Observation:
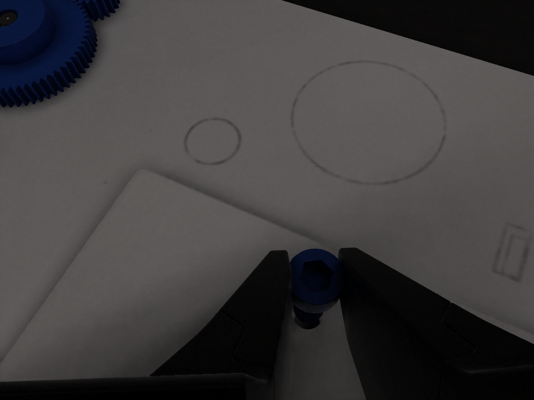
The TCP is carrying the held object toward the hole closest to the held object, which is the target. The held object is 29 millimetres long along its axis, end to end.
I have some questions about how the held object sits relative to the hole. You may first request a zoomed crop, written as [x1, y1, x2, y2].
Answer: [250, 230, 360, 340]
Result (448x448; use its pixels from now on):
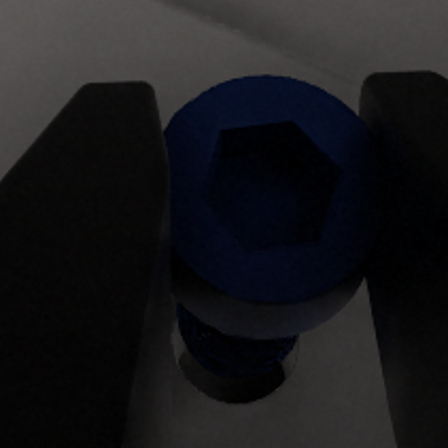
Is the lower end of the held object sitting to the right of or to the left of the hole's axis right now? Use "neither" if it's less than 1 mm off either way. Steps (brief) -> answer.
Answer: Lower end at [237, 316], hole at [235, 340]
Gap along the axis ≈ 12.5 mm
Pushed straight in, it lands at [232, 361]
Its miss has a component of 4.1 px left
Scale that way ≈ 13.7 px/mm
Offset = 4.1 / 13.7 = 0.3 mm
=> neither
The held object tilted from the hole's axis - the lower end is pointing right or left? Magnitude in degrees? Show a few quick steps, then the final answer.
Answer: Lower end at [237, 316]
20 mm back along its center line: [259, 229]
If it were straight, that would be at [249, 225]
The difference has a component of 9.6 px right
At about 17.29 px/mm, that's 9.6 / 17.29 = 0.6 mm
Its top leans asin(0.6 / 20) = 2° that way, so its lower end points left
=> 2° left
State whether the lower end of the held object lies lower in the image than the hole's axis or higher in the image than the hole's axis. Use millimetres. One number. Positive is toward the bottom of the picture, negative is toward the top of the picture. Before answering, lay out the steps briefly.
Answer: Lower end at [237, 316], hole at [235, 340]
Gap along the axis ≈ 12.5 mm
Pushed straight in, it lands at [232, 361]
Its miss has a component of 21.0 px toward the bottom of the picture
Scale that way ≈ 13.68 px/mm
Offset = 21.0 / 13.68 = 1.5 mm
=> 1.5
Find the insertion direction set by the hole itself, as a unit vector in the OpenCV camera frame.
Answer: [0.04, 0.47, 0.88]
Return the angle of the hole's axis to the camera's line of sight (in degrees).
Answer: 14
